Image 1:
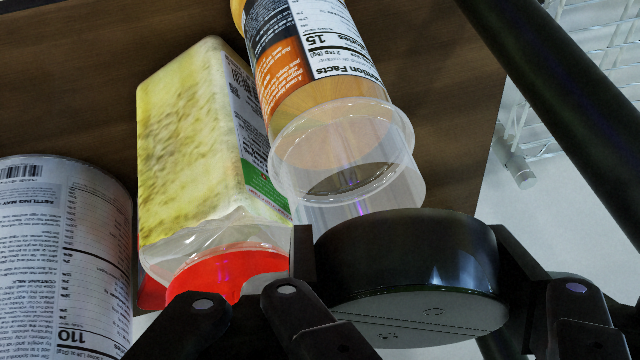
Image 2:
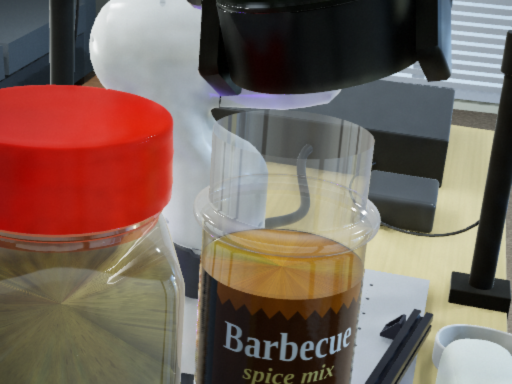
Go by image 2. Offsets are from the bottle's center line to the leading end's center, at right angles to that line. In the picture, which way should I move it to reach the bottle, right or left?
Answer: left
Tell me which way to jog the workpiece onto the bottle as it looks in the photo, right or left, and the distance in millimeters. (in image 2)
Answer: Left, 7 millimeters
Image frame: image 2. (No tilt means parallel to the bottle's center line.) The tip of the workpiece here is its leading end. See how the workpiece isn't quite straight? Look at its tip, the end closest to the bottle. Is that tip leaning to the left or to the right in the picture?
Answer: Right
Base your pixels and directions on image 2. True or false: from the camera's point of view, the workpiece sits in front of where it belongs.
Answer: False
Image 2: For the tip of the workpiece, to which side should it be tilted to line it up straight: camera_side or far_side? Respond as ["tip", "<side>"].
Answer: ["tip", "camera_side"]
